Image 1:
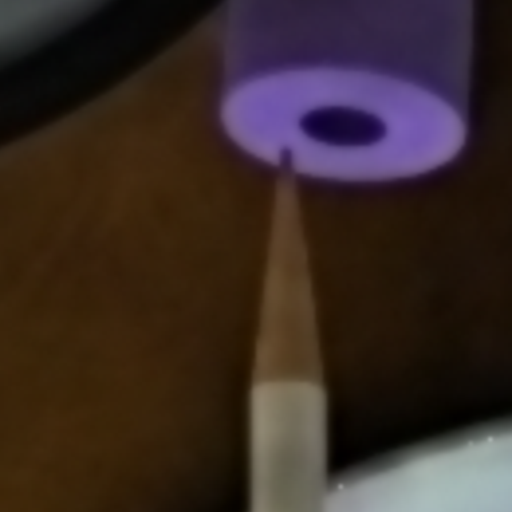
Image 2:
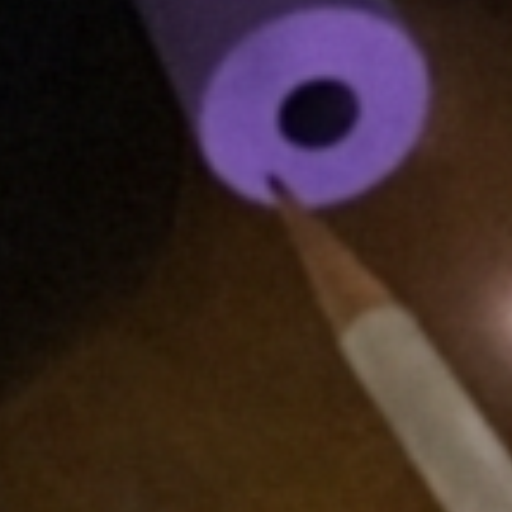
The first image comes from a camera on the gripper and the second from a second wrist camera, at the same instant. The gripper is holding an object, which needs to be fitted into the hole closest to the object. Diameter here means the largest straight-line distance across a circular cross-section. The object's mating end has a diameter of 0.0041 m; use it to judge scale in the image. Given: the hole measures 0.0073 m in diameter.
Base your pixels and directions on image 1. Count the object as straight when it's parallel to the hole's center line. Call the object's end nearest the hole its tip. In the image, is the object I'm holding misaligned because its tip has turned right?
No
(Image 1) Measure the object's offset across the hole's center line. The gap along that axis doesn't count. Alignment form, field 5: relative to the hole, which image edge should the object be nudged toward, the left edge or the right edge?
Right edge
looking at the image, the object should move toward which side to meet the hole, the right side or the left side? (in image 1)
the right side
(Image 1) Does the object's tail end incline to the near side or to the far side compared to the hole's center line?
far side
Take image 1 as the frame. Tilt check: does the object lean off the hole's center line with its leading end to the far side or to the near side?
near side
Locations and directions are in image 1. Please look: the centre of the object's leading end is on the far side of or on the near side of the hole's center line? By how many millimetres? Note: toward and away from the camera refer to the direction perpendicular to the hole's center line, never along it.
near side, 4 mm
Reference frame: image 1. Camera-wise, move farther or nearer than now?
Farther
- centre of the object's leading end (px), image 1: (286,149)
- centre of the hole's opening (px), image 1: (343,127)
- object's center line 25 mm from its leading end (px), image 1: (287,442)
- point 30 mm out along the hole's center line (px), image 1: (318,461)
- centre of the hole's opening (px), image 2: (319,114)
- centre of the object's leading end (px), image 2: (270,177)
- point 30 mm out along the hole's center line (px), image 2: (449,357)
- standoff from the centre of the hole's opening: 5 mm
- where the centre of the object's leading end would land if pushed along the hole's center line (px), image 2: (254,143)
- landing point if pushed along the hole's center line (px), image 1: (290,99)
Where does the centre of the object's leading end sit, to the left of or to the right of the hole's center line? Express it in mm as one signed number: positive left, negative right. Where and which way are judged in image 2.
+6
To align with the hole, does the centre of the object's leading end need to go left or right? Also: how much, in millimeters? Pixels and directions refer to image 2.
right, 6 mm
